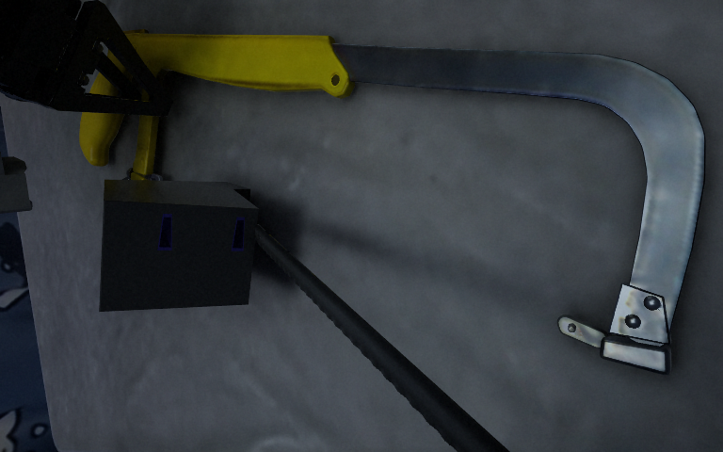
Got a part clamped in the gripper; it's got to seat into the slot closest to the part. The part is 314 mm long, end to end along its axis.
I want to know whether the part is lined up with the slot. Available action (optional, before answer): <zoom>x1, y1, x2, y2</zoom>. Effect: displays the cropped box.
<zoom>210, 180, 310, 280</zoom>
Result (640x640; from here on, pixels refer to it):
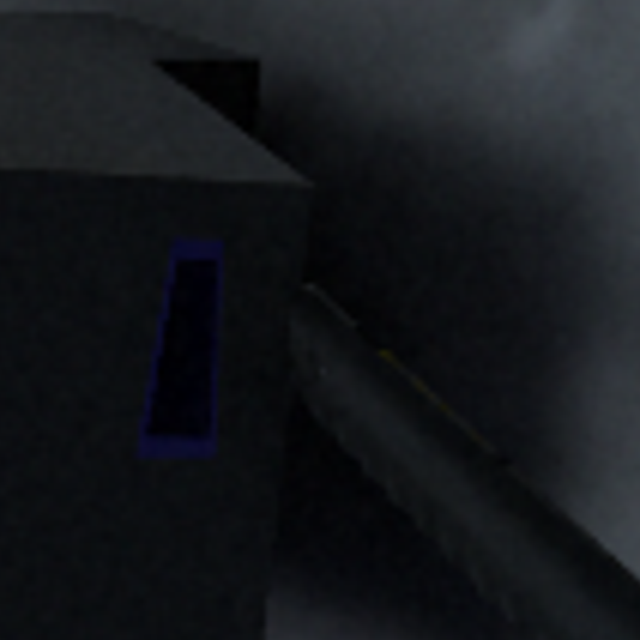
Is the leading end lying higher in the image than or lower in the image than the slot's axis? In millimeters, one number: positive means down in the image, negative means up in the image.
-1.2
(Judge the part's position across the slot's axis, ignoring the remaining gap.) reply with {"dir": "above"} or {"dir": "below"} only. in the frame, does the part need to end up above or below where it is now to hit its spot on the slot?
{"dir": "below"}
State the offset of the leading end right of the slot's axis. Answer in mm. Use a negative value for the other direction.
7.2
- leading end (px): [294, 332]
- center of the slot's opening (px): [193, 349]
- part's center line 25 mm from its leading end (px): [389, 425]
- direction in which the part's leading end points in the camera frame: [-0.46, -0.25, 0.85]
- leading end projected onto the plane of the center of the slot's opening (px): [283, 322]
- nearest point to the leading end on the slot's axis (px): [203, 360]
